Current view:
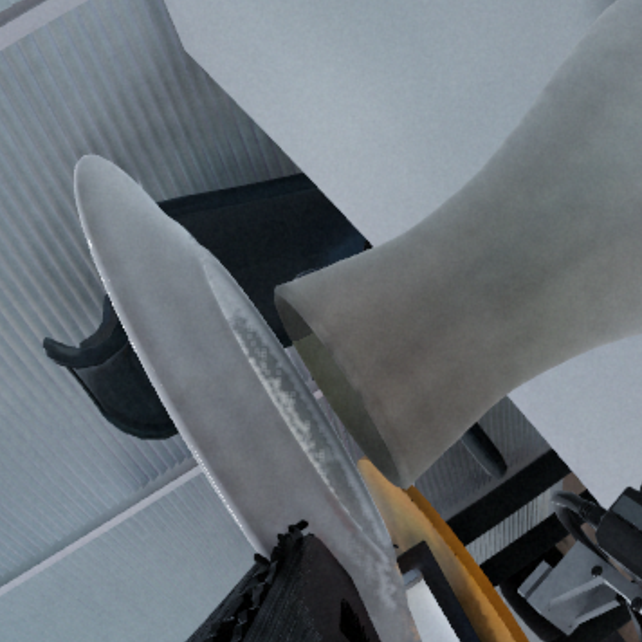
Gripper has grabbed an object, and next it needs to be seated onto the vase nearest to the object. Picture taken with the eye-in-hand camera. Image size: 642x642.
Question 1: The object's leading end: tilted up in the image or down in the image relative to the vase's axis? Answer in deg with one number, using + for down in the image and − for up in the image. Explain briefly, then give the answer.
Leading end at x=300, y=402
10 mm back along its center line: x=265, y=423
If it were straight, that would be at x=265, y=424
The difference has a component of 0.8 px up in the image
At about 4.06 px/mm, that's 0.8 / 4.06 = 0.2 mm
Its rear end leans asin(0.2 / 10) = 1° that way, so its leading end points down in the image
Answer: 1
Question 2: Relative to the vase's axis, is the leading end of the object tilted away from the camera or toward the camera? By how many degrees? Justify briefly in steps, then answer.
If it were straight, the object would be seen about 85° from end-on
It's seen about 96° from end-on
Its rear end leans 96 - 85 = 11° away from the camera, so its leading end points toward the camera
Answer: Toward, 11 degrees
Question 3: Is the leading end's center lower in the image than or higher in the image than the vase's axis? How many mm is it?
Higher, 2.6 mm
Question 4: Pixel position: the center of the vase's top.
x=337, y=390
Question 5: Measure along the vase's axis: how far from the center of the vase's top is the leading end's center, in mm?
9.1 mm
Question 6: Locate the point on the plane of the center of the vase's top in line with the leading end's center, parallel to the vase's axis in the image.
x=331, y=382
